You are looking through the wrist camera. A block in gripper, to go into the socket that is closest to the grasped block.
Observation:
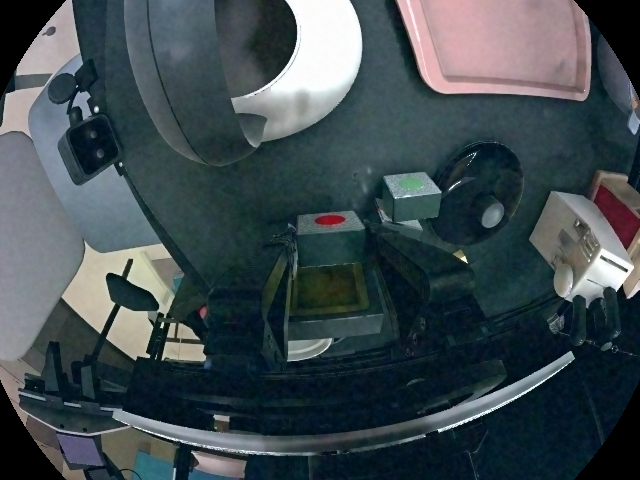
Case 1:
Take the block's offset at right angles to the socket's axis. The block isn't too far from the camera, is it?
Yes, it is.
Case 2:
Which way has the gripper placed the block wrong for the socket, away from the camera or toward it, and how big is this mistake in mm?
Away from the camera, 11.1 mm.
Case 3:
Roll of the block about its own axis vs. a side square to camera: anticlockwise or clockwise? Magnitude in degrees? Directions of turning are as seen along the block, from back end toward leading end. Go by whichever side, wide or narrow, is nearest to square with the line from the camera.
5 deg anticlockwise
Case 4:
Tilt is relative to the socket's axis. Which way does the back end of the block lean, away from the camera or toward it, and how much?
Away from the camera, 19 degrees.
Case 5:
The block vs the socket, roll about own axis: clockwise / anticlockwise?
anticlockwise
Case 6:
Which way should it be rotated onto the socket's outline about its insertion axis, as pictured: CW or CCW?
CW
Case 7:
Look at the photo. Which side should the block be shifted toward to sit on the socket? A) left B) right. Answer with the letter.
A
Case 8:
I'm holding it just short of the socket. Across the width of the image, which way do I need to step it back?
To the left.
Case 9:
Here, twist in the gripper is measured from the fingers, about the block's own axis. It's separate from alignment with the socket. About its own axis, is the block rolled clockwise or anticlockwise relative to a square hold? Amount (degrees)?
1 deg anticlockwise
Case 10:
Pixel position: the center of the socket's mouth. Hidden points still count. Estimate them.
(325,282)
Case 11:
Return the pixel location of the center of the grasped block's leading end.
(330,253)
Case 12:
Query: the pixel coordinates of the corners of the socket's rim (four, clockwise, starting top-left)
(294,263), (353,257), (362,303), (292,309)
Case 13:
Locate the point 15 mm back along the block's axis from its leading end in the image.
(329,230)
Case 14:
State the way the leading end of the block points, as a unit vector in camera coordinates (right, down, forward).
[0.06, 0.94, 0.34]
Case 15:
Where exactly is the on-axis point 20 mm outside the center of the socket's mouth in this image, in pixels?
(323,259)
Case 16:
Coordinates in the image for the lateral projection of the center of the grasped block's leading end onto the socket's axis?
(324,267)
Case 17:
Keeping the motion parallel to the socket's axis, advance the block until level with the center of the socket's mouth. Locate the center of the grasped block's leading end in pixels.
(331,268)
